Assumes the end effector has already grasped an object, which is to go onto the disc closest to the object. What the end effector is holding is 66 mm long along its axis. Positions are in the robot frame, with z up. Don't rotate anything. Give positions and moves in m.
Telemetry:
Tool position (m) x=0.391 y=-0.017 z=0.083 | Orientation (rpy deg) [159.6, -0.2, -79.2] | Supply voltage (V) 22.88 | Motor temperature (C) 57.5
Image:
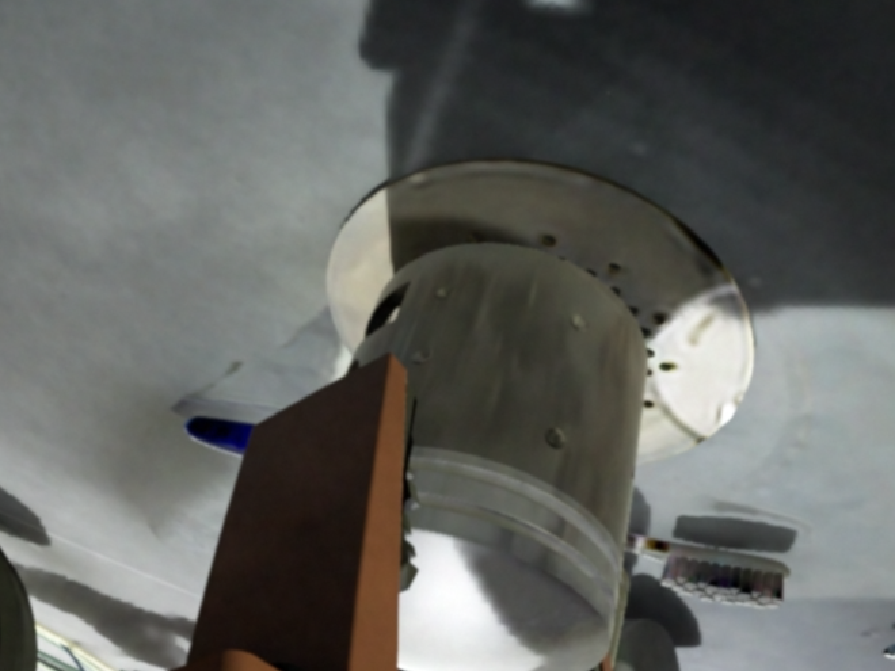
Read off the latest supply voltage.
22.88 V

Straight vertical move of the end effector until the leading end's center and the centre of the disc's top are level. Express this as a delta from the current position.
x=0.000 y=0.000 z=-0.012
